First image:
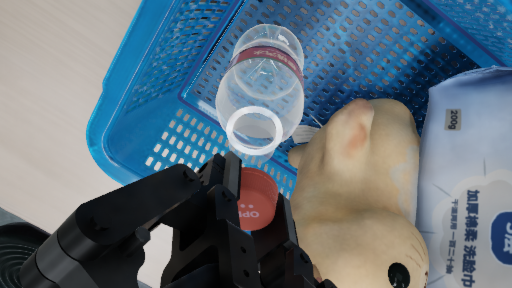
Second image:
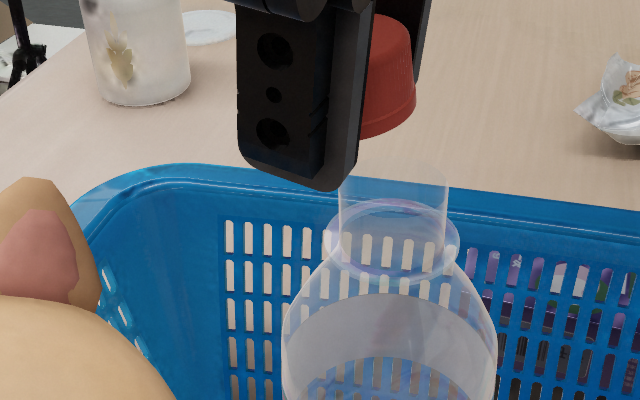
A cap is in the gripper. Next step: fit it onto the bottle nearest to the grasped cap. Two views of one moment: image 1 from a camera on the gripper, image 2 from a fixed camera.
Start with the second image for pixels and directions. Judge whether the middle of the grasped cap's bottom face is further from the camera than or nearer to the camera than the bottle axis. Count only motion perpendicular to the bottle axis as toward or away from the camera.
nearer
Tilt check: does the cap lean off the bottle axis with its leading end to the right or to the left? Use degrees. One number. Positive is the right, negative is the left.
6.1
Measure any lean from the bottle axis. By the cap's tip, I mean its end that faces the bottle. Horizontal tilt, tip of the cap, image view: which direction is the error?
Right
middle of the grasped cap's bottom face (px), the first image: (249, 189)
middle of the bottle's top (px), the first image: (254, 132)
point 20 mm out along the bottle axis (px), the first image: (250, 150)
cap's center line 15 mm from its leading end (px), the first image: (244, 211)
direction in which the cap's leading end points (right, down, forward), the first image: [0.14, -0.58, 0.80]
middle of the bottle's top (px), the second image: (391, 236)
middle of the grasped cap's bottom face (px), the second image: (345, 107)
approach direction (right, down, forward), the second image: [0.03, 0.81, 0.58]
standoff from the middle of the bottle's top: 38 mm
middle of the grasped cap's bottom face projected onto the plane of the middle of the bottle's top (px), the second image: (346, 251)
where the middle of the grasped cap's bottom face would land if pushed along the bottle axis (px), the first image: (256, 150)
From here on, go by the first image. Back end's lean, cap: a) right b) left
b
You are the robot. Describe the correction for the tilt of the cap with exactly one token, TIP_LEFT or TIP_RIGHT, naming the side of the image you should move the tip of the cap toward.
TIP_LEFT
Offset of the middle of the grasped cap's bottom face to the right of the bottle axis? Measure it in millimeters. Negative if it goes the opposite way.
3
